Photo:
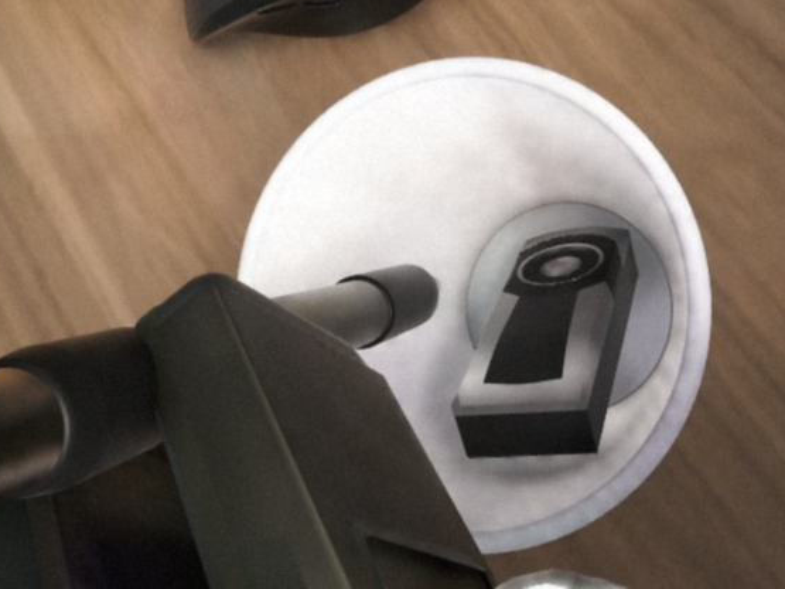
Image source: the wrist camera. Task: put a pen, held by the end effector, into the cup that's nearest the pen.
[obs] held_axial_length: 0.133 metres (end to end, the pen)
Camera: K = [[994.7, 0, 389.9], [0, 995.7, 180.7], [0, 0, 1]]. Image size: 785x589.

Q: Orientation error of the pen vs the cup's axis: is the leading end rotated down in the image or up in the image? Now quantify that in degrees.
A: 5° up
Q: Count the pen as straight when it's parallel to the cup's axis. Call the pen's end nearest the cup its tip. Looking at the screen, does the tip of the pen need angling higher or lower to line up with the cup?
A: Lower
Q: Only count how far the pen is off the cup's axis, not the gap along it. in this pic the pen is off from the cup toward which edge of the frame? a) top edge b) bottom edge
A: a
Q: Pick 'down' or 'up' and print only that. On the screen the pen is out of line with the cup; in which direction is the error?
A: up
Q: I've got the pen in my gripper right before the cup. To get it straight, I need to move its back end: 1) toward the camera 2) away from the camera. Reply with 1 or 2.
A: 2
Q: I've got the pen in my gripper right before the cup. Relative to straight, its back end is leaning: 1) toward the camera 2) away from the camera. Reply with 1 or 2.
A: 1
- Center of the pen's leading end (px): (430, 288)
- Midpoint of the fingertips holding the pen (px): (183, 401)
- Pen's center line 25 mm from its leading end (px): (399, 298)
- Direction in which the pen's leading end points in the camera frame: [0.22, 0.04, 0.97]
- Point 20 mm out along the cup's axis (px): (410, 294)
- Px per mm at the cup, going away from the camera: 5.3
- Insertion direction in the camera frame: [0.37, 0.13, 0.92]
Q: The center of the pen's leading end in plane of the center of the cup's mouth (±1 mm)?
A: No
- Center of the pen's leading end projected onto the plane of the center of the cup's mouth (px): (452, 290)
